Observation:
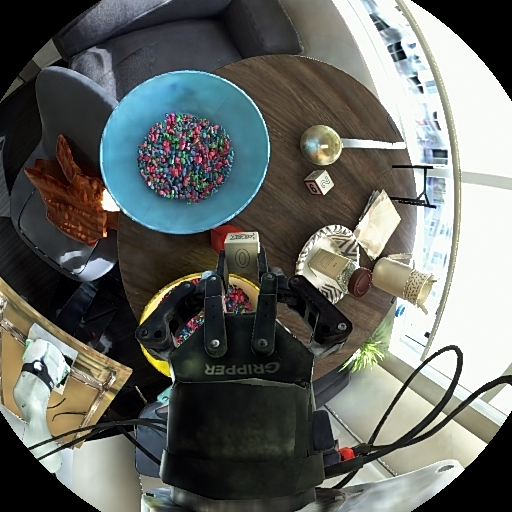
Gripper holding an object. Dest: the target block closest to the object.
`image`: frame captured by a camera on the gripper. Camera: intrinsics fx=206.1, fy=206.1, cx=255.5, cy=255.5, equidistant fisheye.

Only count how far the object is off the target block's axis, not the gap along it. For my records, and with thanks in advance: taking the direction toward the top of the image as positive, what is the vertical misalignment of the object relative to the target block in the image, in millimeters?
+5.4 mm
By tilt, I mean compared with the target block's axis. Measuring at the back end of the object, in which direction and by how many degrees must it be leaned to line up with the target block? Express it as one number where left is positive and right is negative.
-22°
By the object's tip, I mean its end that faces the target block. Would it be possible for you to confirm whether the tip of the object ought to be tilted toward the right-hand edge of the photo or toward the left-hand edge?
It ought to be tilted toward the left-hand edge.
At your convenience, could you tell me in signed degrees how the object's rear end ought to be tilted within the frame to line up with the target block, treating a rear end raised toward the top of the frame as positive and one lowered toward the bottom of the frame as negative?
+6°
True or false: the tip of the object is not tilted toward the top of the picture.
False
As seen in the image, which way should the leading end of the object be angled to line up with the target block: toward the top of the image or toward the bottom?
bottom
